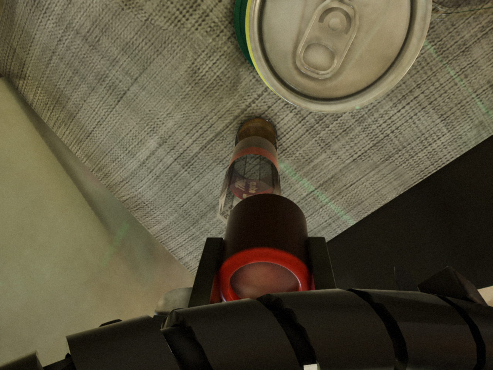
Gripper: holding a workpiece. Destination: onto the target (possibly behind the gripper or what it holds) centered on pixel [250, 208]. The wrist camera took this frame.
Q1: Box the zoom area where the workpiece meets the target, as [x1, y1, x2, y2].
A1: [170, 160, 340, 330]
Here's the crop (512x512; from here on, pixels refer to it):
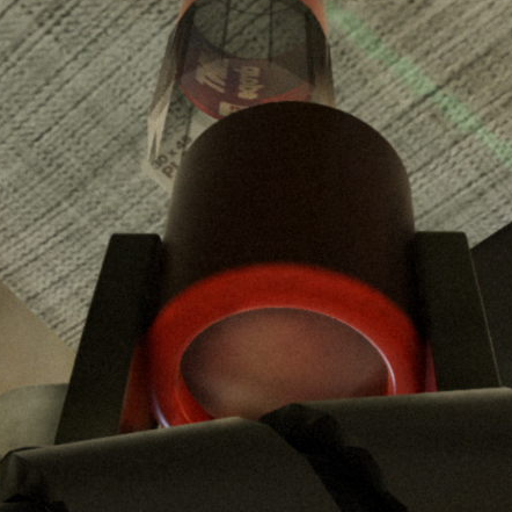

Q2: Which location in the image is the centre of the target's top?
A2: (242, 144)

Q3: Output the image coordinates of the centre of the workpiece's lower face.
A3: (291, 202)

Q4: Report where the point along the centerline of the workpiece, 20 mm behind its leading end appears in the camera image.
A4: (289, 288)

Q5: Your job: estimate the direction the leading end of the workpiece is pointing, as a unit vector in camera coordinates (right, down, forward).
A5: [0.06, -0.50, 0.87]

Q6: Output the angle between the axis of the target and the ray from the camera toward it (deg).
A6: 30.6 deg

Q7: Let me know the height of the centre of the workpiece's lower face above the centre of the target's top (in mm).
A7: 12 mm

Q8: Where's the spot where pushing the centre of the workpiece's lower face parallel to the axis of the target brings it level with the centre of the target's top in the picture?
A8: (290, 164)

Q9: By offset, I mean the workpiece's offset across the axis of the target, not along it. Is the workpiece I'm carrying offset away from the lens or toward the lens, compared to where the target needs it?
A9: It's offset away from the lens.

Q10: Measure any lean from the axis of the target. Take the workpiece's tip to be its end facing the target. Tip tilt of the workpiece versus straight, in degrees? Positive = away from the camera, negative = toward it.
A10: -3.5°

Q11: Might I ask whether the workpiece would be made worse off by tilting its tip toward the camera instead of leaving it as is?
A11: Yes

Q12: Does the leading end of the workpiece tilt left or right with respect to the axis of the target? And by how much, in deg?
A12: Right, 0.9 deg
